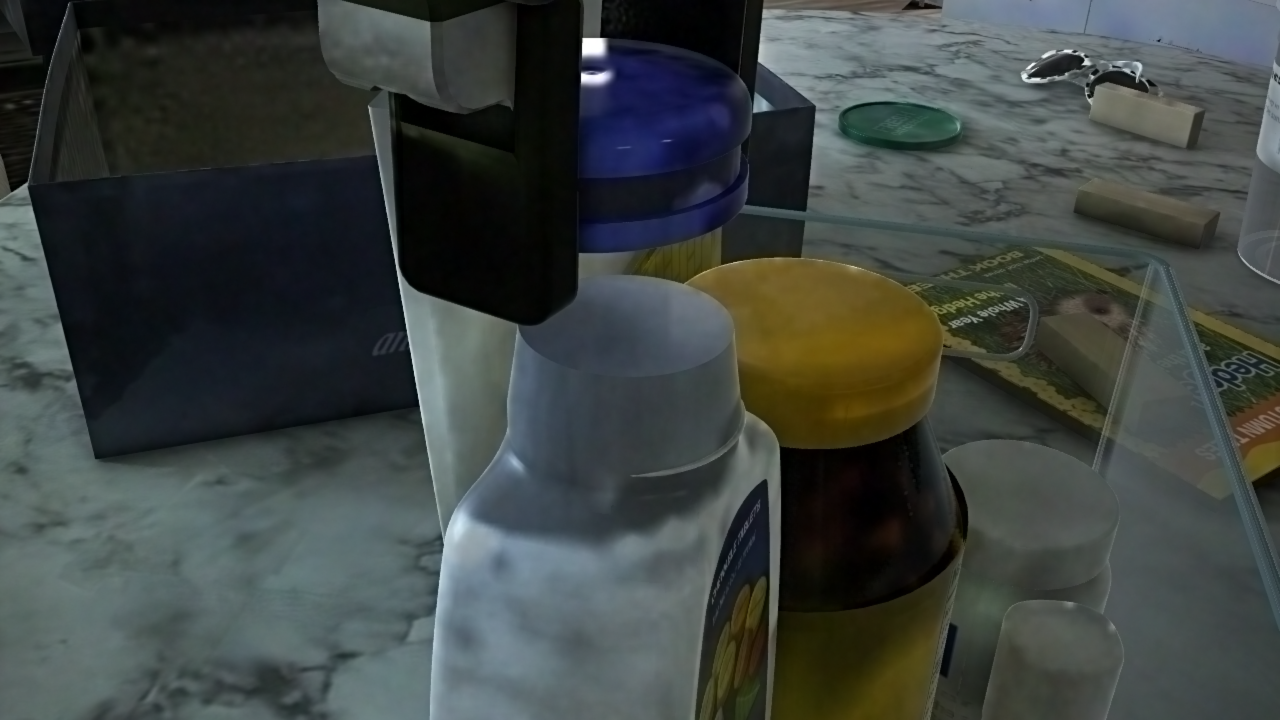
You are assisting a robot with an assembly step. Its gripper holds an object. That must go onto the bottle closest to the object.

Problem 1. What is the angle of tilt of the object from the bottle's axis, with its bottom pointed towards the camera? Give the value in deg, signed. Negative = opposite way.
1
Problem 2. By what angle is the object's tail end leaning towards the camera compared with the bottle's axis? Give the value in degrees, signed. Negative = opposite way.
-1
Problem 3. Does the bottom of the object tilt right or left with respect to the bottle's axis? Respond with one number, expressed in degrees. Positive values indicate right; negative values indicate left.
1
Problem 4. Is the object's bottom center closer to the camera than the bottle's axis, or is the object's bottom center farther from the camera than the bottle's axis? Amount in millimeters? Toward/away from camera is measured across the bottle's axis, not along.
2.8 mm closer
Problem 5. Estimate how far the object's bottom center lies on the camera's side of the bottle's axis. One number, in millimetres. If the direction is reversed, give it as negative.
2.8
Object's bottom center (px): [592, 190]
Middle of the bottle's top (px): [626, 320]
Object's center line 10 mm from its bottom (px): [591, 115]
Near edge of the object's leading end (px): [589, 254]
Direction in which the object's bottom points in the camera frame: [-0.01, 0.87, 0.49]
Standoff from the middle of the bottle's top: 20.7 mm
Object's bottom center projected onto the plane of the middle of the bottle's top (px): [592, 329]
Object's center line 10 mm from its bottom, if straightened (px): [592, 115]
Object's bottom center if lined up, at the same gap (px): [628, 182]
